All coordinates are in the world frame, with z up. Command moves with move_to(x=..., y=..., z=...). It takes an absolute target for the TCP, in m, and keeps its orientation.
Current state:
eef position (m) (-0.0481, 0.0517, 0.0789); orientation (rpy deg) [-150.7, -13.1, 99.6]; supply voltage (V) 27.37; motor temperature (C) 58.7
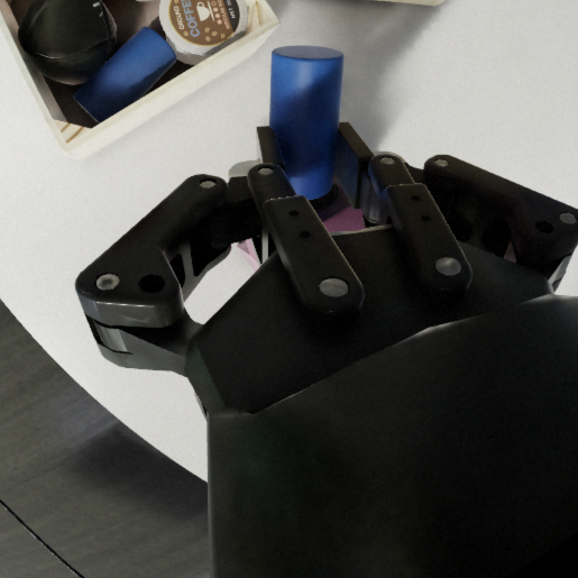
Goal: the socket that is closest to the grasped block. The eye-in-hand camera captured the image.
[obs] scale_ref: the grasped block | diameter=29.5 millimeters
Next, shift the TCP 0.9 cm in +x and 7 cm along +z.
move_to(x=-0.0391, y=0.0517, z=0.1489)

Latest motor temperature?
58.7 C
